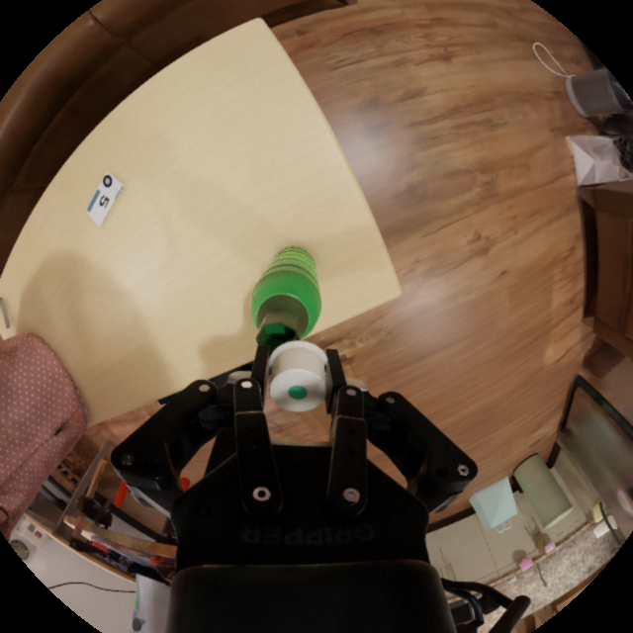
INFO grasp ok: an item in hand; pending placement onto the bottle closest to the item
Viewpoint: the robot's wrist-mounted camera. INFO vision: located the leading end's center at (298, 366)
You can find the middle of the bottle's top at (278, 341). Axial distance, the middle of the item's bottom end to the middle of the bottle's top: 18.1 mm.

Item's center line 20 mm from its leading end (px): (297, 388)
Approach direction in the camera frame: [-0.03, -0.40, 0.92]
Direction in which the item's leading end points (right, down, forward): [-0.03, -0.43, 0.90]
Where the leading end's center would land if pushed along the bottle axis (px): (299, 350)

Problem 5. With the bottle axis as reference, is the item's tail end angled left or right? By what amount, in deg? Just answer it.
0°

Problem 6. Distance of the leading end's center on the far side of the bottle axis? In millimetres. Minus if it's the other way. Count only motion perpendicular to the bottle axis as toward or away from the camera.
4.3

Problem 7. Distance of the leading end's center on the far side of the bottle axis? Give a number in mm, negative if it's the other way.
4.3

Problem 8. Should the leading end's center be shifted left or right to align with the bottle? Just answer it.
Left

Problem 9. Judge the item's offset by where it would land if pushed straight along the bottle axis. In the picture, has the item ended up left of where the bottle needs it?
No

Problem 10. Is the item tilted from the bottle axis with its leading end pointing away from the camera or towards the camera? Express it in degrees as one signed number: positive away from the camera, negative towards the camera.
-2
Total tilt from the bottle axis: 2°
